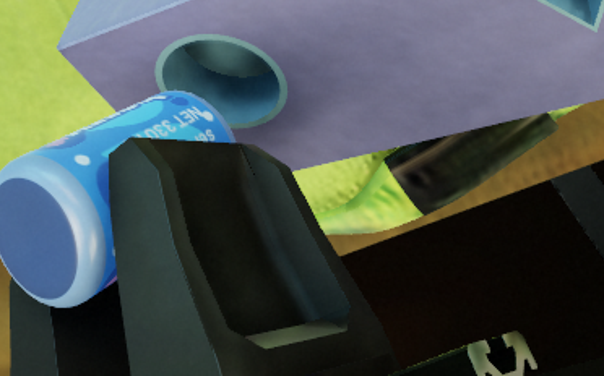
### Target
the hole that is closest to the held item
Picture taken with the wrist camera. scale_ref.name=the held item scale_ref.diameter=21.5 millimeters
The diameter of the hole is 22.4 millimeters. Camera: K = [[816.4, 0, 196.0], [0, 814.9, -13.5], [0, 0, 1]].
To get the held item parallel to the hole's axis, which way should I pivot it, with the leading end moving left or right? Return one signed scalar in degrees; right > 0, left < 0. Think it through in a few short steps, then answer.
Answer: Leading end at [195, 147]
30 mm back along its center line: [70, 218]
If it were straight, that would be at [151, 310]
The difference has a component of 100.8 px left
At about 7.0 px/mm, that's 100.8 / 7.0 = 14.4 mm
Its tail end leans asin(14.4 / 30) = 29° that way, so its leading end points right
So: -29
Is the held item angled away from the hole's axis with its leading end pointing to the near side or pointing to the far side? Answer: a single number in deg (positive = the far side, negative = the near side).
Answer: 20
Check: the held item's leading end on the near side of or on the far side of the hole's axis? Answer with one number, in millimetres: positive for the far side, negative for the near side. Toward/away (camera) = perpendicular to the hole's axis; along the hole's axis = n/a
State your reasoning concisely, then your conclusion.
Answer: Leading end at [195, 147], hole at [220, 83]
Gap along the axis ≈ 16.0 mm
Pushed straight in, it lands at [213, 79]
Its miss has a component of 2.5 px to the near side
Scale that way ≈ 3.61 px/mm
Offset = 2.5 / 3.61 = 0.7 mm
So: -0.7
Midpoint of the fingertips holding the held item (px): [124, 184]
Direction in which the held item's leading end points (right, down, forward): [0.59, -0.18, 0.79]
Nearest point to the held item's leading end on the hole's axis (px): [203, 151]
